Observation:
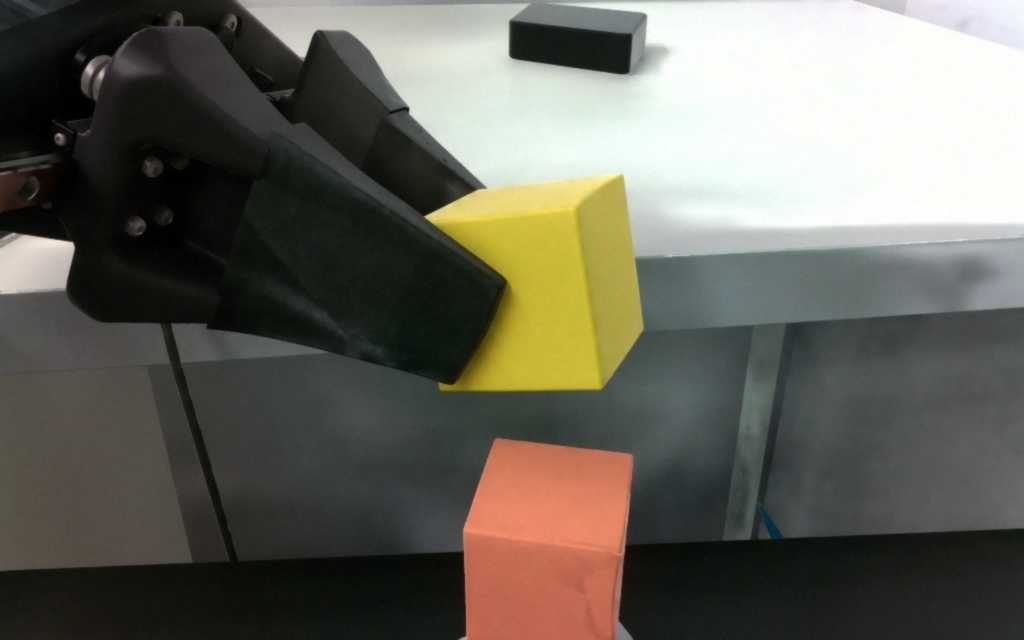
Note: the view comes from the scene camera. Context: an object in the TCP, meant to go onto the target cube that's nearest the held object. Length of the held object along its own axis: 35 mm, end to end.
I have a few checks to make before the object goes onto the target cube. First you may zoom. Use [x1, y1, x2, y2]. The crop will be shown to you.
[240, 40, 840, 640]
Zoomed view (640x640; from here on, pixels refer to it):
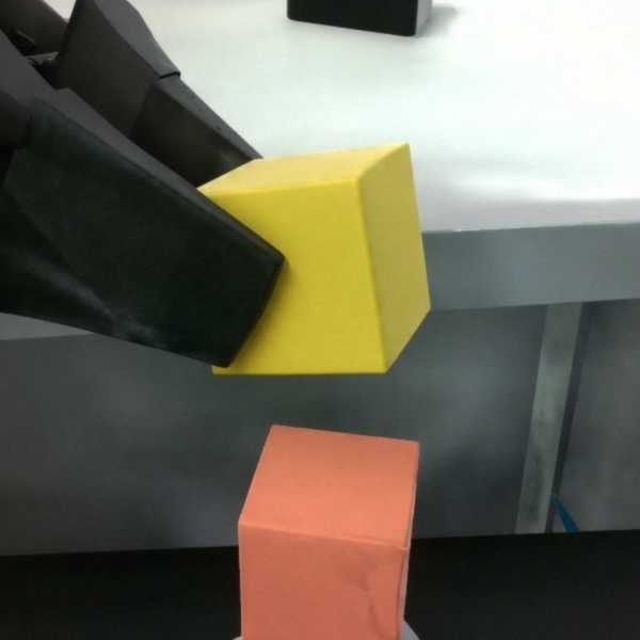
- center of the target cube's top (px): (334, 478)
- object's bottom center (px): (327, 341)
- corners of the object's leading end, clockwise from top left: (211, 376), (279, 315), (431, 310), (387, 375)
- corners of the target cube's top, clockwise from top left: (270, 422), (420, 439), (410, 546), (236, 522)
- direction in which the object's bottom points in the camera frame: [0.16, 0.95, 0.28]
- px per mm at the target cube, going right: 4.6
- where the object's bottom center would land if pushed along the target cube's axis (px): (322, 483)
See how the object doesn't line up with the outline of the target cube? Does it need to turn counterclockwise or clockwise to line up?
counterclockwise
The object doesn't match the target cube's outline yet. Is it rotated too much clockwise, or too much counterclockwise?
It's rotated too much clockwise.
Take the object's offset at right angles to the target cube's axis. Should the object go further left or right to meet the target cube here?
right
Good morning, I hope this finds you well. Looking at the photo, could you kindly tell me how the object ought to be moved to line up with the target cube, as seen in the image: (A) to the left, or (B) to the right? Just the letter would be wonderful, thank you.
B
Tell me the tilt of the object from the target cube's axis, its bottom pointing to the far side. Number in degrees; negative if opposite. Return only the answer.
-12
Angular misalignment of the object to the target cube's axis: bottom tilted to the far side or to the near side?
near side
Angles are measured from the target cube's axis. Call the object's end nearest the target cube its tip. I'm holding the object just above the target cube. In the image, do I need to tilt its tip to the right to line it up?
No
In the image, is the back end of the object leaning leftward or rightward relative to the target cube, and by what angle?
Leftward, 10°
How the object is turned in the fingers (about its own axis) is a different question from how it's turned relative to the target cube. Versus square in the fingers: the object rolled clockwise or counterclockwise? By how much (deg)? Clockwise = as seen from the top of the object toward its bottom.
clockwise, 7°
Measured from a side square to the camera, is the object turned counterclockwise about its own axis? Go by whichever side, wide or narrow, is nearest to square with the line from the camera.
no
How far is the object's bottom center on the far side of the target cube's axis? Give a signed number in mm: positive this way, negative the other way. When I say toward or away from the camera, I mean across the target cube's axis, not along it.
-2
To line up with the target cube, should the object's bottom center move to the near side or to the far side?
far side
